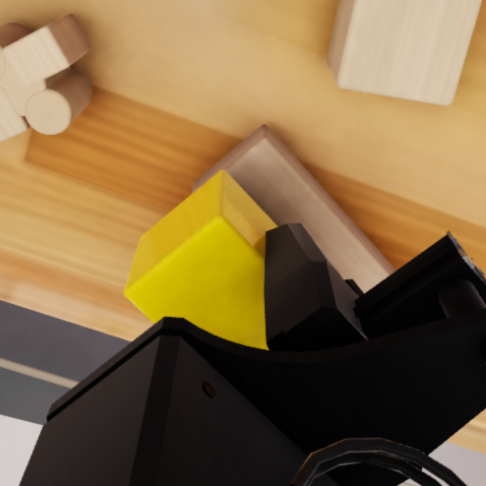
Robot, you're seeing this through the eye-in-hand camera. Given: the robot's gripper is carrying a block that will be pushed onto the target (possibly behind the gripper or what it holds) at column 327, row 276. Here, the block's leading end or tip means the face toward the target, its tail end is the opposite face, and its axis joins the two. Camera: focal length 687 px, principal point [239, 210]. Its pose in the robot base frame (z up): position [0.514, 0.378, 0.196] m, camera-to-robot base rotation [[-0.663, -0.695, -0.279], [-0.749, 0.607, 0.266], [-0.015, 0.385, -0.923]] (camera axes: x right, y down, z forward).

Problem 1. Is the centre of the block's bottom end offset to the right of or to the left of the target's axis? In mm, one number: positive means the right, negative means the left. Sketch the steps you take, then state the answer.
Leading end at [257, 281], target at [327, 276]
Gap along the axis ≈ 15.7 mm
Pushed straight on, it lands at [257, 255]
Its miss has a component of 66.6 px to the left
Scale that way ≈ 3.41 px/mm
Offset = 66.6 / 3.41 = 19.5 mm
Final answer: -19.5
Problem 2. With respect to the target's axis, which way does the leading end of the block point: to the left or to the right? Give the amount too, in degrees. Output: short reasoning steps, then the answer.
Leading end at [257, 281]
30 mm back along its center line: [260, 345]
If it were straight, that would be at [259, 344]
The difference has a component of 1.5 px to the right
At about 4.33 px/mm, that's 1.5 / 4.33 = 0.3 mm
Its tail end leans asin(0.3 / 30) = 1° that way, so its leading end points to the left
Final answer: 1° left
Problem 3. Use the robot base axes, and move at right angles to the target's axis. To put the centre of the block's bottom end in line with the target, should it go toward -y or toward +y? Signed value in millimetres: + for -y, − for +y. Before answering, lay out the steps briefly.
Move to the right ≈ 19.5 mm, along [-0.55, -0.83, 0.00]
Move further from the camera ≈ 9.4 mm, along [-0.83, 0.55, 0.00]
y: 19.5 × -0.83 + 9.4 × 0.55 = -11.0 mm
Final answer: 11.0
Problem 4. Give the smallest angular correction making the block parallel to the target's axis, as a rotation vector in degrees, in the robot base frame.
[0, 1, 0]
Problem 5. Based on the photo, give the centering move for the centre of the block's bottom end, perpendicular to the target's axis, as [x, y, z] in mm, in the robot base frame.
[-18.6, -11.1, 0.0]
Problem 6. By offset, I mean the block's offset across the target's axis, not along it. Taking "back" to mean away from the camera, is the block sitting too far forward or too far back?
too far forward
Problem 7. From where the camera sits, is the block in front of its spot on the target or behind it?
in front
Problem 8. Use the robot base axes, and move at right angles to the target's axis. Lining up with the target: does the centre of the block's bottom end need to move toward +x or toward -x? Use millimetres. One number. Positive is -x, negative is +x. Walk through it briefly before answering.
Move to the right ≈ 19.5 mm, along [-0.55, -0.83, 0.00]
Move further from the camera ≈ 9.4 mm, along [-0.83, 0.55, 0.00]
x: 19.5 × -0.55 + 9.4 × -0.83 = -18.5 mm
Final answer: 18.5
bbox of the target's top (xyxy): [187, 135, 455, 396]
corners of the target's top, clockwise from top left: [187, 200], [265, 135], [455, 346], [379, 396]
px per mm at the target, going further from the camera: 3.0
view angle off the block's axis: 29°
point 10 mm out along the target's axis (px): [330, 293]
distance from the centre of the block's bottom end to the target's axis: 21.7 mm
